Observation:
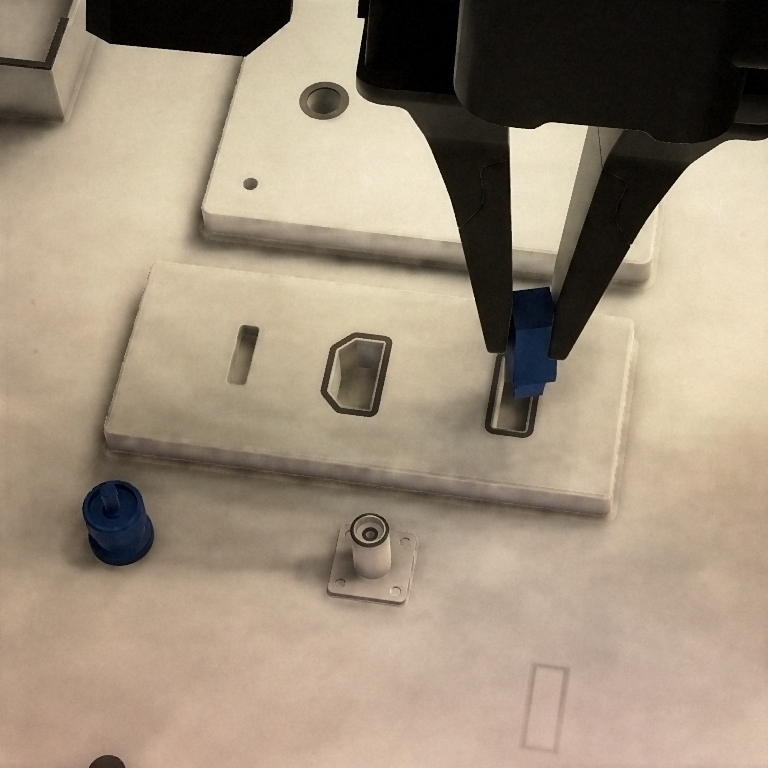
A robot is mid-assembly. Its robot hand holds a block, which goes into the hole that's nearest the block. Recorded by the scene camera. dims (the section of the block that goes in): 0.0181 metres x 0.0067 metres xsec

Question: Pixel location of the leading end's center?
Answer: (520, 361)
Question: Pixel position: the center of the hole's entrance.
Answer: (514, 393)
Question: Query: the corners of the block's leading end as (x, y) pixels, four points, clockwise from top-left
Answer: (498, 327), (527, 324), (542, 395), (513, 399)
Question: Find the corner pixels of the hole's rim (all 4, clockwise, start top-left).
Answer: (504, 356), (536, 360), (525, 431), (492, 427)
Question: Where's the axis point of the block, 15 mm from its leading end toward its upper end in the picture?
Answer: (527, 331)
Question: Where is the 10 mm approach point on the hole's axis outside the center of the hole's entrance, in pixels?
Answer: (515, 369)
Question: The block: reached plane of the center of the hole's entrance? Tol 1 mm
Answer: No
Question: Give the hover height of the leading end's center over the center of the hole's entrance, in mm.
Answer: 10
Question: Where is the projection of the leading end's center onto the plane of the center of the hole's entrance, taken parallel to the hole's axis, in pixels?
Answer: (519, 385)
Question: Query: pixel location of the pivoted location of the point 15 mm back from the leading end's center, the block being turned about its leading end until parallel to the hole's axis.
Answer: (521, 323)
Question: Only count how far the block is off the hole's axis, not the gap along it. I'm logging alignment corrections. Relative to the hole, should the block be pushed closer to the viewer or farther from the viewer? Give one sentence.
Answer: It should be pushed closer to the viewer.
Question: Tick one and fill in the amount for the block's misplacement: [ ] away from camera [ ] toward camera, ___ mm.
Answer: Away from camera, 2 mm
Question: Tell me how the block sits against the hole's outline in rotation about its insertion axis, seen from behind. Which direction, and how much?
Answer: Counterclockwise, 19 degrees
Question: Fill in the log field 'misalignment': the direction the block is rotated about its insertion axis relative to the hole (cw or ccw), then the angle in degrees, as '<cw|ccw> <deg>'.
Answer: ccw 19
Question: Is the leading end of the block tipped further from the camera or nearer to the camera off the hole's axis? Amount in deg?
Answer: 7° further
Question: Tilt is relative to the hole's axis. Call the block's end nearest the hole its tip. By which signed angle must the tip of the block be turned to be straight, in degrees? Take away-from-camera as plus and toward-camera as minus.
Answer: -7°
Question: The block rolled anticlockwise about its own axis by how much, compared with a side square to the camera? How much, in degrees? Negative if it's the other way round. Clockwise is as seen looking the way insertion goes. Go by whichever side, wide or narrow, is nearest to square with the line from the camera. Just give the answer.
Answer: 22
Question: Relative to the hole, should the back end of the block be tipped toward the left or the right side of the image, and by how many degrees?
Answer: Toward the left side, 5 degrees
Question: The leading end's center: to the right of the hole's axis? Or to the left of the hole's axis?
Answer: Right
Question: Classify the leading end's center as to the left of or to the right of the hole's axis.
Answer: Right
